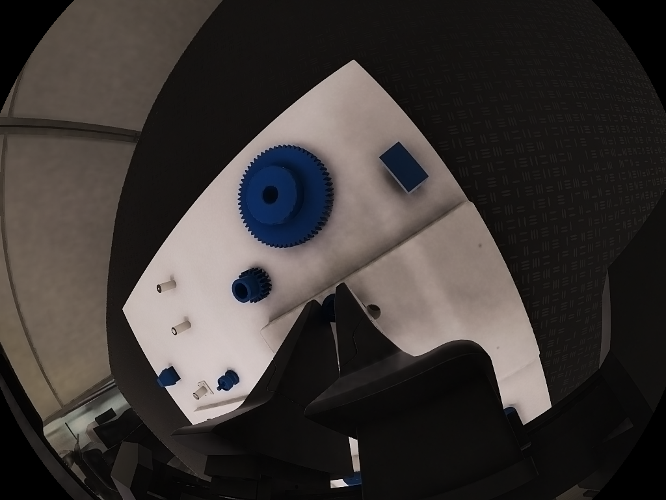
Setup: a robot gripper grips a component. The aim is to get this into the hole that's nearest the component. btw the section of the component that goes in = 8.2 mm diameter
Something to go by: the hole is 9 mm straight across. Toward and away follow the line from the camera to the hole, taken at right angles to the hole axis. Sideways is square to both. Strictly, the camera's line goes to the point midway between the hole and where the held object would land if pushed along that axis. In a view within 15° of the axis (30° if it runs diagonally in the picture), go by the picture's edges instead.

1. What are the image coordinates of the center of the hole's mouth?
(372, 312)

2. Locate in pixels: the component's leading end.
(359, 310)

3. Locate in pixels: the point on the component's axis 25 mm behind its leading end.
(337, 308)

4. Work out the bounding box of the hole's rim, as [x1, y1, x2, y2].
[364, 304, 380, 319]

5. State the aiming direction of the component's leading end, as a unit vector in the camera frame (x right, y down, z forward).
[0.49, 0.25, 0.84]

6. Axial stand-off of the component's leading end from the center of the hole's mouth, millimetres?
3.5 mm

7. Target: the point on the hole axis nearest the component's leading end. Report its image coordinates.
(371, 314)

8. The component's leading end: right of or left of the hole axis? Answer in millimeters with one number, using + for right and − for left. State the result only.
-6.8

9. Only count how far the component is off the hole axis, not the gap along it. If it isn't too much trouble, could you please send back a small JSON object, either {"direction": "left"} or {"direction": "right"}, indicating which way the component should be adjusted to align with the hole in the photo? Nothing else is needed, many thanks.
{"direction": "right"}

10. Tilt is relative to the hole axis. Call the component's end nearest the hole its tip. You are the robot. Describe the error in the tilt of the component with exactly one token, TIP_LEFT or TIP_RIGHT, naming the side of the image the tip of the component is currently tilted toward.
TIP_RIGHT

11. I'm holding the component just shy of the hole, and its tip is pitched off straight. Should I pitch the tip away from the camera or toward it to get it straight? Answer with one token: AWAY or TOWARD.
TOWARD

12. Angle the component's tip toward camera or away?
toward
